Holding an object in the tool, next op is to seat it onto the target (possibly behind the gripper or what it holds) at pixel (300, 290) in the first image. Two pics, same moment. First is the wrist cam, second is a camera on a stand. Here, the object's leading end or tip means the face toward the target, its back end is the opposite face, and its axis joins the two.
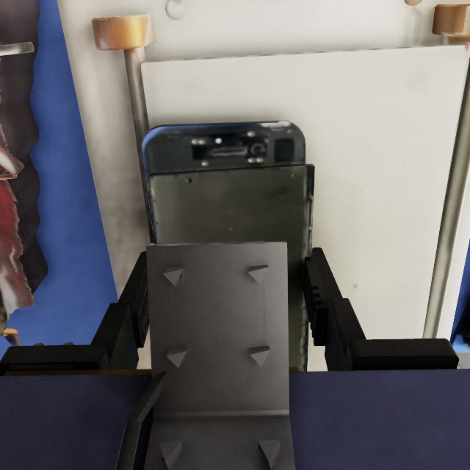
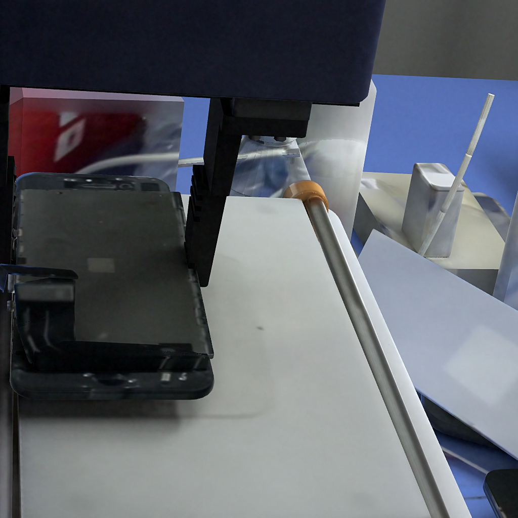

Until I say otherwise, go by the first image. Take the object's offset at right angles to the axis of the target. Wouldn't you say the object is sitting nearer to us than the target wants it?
Yes

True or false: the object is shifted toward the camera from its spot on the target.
True

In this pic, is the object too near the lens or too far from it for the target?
Too near

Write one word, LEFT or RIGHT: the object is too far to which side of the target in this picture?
LEFT

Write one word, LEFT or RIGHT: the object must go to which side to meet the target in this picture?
RIGHT

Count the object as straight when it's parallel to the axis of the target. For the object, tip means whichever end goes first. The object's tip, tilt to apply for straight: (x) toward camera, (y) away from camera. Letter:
y

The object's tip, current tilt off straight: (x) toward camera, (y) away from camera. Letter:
x

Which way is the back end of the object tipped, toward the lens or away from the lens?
Away from the lens
